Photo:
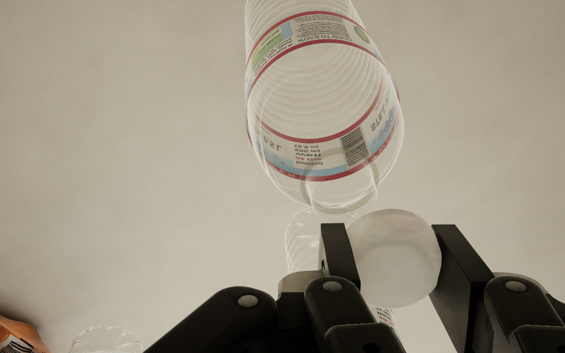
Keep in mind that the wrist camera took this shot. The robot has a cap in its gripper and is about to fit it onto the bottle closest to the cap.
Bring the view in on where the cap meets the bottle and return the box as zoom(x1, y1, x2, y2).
zoom(260, 100, 480, 320)
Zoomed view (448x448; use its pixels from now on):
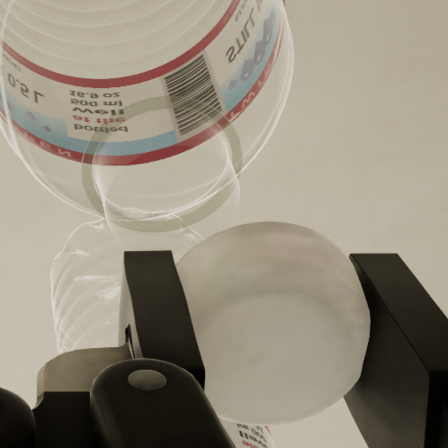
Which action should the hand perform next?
Swing the cap's rear end 3° to the right and 5° further from the camera, pivoting on its leading end. Shift the cap 7.7 mm to the left. Then guide it straight on.
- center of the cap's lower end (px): (258, 302)
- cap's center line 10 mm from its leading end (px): (270, 347)
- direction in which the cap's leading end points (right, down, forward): [-0.01, -0.51, 0.86]
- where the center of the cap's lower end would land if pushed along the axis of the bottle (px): (218, 188)
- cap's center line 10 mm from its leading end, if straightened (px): (275, 350)
